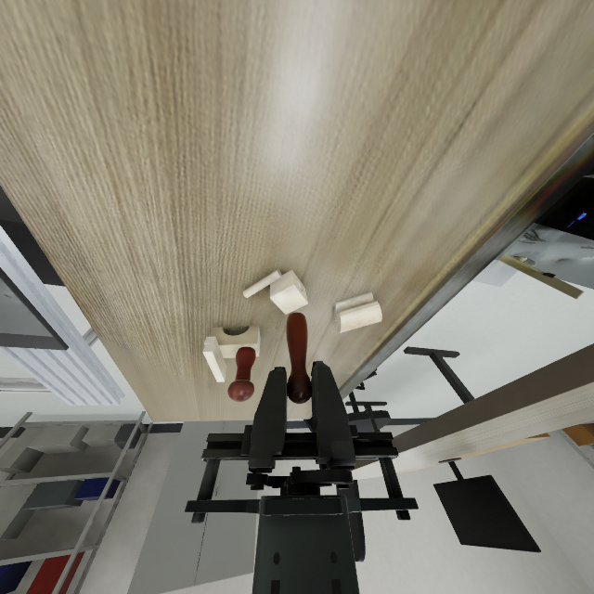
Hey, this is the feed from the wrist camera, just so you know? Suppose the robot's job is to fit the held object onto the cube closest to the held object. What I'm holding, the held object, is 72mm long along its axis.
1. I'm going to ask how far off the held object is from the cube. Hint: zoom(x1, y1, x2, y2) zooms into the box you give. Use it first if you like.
zoom(200, 250, 370, 420)
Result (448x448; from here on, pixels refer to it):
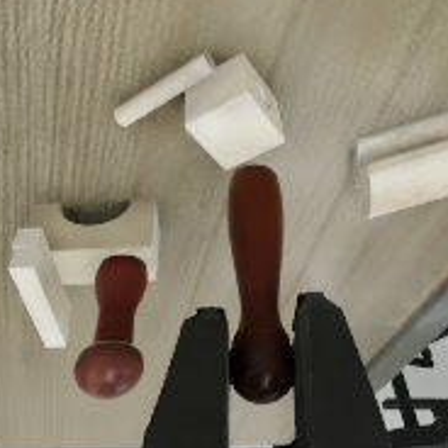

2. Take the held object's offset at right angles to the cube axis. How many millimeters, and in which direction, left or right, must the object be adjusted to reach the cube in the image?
4.9 mm, left

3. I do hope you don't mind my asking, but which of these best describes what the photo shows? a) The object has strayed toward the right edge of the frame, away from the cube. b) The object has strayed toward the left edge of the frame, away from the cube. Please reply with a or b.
a

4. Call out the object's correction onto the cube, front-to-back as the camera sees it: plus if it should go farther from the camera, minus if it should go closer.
-2.5 mm

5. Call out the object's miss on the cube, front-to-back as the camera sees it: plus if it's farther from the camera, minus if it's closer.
+2.5 mm

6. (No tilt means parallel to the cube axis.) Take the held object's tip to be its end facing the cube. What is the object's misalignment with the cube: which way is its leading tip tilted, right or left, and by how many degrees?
Right, 3 degrees

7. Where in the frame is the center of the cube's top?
(236, 135)

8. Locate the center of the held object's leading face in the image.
(254, 179)

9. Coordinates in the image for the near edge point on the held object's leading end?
(252, 163)

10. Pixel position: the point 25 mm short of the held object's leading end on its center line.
(256, 239)

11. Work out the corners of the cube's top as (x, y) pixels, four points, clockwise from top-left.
(182, 127), (248, 92), (286, 143), (225, 172)

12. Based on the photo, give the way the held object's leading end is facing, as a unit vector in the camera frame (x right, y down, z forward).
[-0.03, -0.66, 0.75]

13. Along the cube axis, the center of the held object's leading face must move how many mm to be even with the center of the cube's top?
21.9 mm

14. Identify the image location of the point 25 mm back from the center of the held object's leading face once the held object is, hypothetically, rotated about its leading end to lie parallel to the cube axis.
(261, 238)

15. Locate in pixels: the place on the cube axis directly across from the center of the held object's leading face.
(239, 176)

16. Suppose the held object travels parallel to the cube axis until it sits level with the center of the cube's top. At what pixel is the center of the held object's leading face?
(248, 138)
